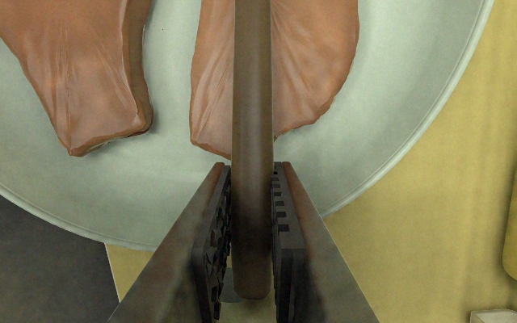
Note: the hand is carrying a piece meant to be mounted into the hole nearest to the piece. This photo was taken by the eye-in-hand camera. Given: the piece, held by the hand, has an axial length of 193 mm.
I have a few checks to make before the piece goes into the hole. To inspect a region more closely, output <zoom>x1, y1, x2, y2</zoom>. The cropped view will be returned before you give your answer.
<zoom>140, 93, 370, 323</zoom>
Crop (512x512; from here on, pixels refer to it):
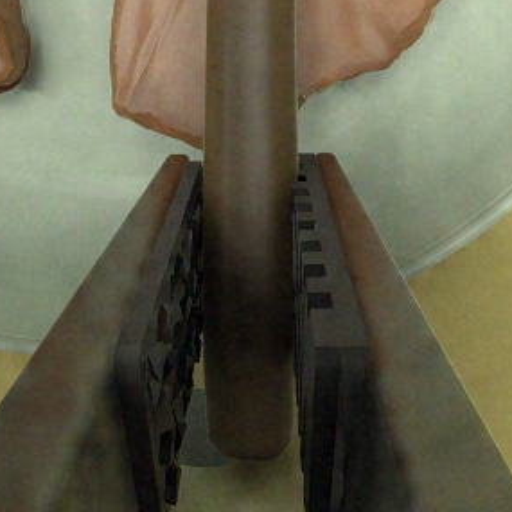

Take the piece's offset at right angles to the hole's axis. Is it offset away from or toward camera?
Toward

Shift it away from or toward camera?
Away

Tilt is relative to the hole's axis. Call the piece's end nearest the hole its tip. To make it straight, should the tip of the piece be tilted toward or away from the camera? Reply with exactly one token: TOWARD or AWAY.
AWAY

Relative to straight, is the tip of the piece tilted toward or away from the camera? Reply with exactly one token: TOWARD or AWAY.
TOWARD

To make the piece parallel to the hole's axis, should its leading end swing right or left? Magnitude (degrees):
Left, 0.4 degrees
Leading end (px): [250, 445]
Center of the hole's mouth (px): [199, 423]
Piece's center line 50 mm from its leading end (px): [250, 113]
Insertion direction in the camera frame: [-0.02, 0.98, 0.19]
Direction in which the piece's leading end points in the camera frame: [0.00, 1.00, 0.10]

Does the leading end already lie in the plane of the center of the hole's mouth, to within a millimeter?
Yes
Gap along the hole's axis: 0.5 mm
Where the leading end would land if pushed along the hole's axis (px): [250, 448]
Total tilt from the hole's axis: 5.2 degrees
